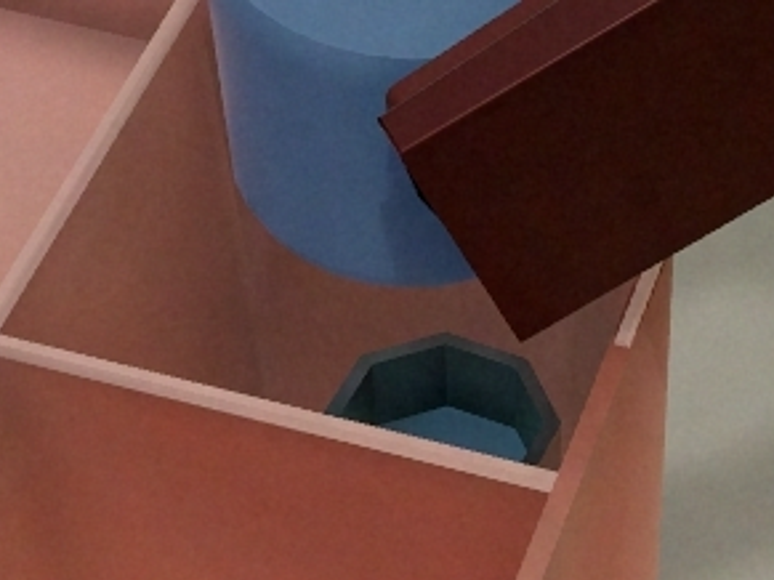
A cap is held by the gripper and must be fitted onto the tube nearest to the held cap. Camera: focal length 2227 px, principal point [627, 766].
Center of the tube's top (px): [441, 419]
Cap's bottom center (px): [405, 176]
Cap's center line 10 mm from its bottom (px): [407, 68]
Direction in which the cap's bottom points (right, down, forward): [-0.09, 0.56, 0.82]
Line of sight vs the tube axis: 41 degrees
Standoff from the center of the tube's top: 28.8 mm
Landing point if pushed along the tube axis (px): [422, 427]
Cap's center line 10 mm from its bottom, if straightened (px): [399, 72]
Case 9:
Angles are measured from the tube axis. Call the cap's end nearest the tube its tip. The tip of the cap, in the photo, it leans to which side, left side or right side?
left
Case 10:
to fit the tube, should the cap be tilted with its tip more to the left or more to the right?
right
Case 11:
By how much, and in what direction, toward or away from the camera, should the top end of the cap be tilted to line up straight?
2° toward the camera
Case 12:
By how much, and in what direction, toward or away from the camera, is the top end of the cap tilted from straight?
2° away from the camera
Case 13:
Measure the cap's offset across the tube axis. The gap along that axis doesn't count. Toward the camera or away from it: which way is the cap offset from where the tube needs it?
Toward
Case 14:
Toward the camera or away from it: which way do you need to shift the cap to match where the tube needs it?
Away
